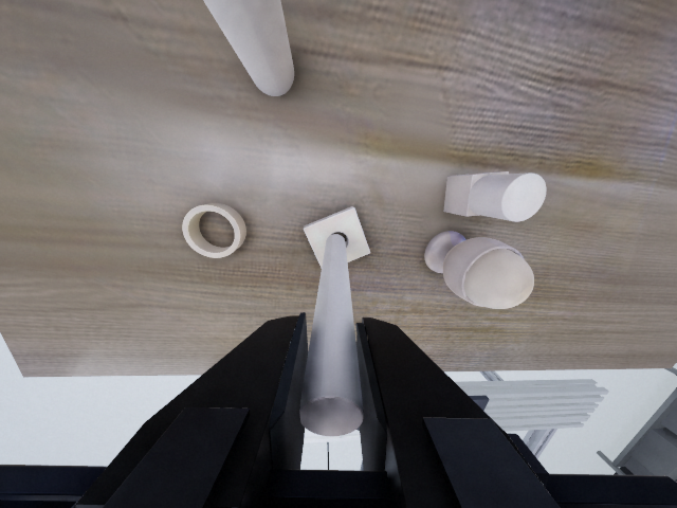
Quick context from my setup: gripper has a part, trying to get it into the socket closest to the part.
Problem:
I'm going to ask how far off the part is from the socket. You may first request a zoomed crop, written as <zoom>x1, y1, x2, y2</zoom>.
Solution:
<zoom>280, 190, 390, 300</zoom>
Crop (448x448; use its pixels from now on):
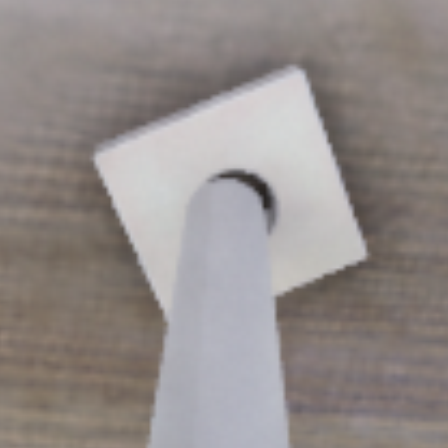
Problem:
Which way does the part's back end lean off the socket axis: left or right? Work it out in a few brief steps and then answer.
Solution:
Leading end at (225, 216)
50 mm back along its center line: (217, 349)
If it were straight, that would be at (261, 325)
The difference has a component of 50.1 px left
At about 7.68 px/mm, that's 50.1 / 7.68 = 6.5 mm
Its back end leans asin(6.5 / 50) = 7° that way, so its leading end points right
Final answer: Left
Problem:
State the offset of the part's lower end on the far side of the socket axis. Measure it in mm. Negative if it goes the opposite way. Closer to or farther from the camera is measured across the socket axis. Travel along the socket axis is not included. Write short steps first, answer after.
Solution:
Leading end at (225, 216), socket at (235, 211)
Gap along the axis ≈ 17.1 mm
Pushed straight in, it lands at (217, 193)
Its miss has a component of 23.4 px closer to the camera
Scale that way ≈ 4.7 px/mm
Offset = 23.4 / 4.7 = 5.0 mm
Final answer: -5.0
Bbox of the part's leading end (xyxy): [185, 178, 265, 254]
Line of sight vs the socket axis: 17 degrees
